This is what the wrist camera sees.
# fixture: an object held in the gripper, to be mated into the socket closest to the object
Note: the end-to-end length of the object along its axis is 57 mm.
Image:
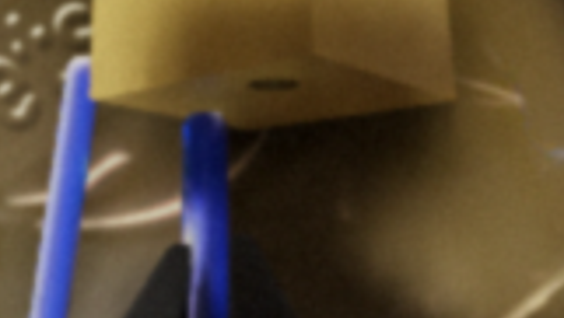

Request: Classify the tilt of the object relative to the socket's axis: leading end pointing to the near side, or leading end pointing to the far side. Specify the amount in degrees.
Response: 9 degrees to the near side

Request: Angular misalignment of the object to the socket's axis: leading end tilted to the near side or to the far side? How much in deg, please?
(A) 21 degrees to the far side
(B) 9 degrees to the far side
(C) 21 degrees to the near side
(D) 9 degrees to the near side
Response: D

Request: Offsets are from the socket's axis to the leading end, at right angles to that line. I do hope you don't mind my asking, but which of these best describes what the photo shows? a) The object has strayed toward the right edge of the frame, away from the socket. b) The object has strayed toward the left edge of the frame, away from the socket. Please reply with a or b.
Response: b

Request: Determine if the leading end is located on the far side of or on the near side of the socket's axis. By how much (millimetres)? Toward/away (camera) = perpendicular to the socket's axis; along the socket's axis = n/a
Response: Can't tell exactly from this view: somewhere between 3 mm to the near side and 8 mm to the far side. I'd look again from closer, or from another side.

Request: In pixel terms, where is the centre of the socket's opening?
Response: [274, 84]

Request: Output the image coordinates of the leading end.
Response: [204, 112]

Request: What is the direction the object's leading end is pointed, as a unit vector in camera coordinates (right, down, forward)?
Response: [0.00, -0.99, 0.14]

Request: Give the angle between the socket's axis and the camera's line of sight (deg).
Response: 77

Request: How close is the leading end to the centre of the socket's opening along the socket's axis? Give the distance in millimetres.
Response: 4 mm

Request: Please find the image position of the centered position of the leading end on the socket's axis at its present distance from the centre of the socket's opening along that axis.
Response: [275, 110]

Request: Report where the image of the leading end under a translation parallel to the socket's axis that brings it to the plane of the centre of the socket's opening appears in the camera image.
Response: [204, 86]

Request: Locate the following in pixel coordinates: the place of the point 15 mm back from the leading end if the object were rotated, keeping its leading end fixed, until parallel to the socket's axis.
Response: [205, 214]
